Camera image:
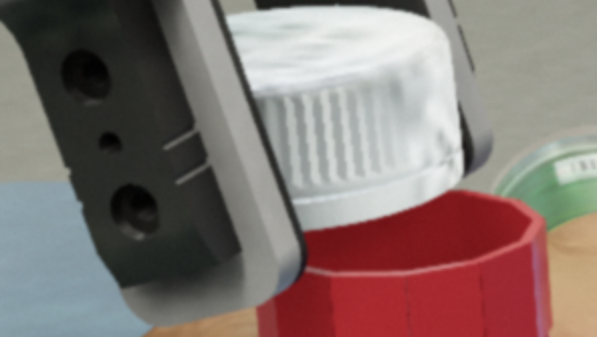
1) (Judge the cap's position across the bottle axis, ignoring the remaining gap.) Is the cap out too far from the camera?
Yes

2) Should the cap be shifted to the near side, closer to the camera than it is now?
Yes

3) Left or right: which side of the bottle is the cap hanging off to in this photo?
left

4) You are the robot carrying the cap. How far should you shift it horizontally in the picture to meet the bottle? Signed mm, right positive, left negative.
+11.7 mm
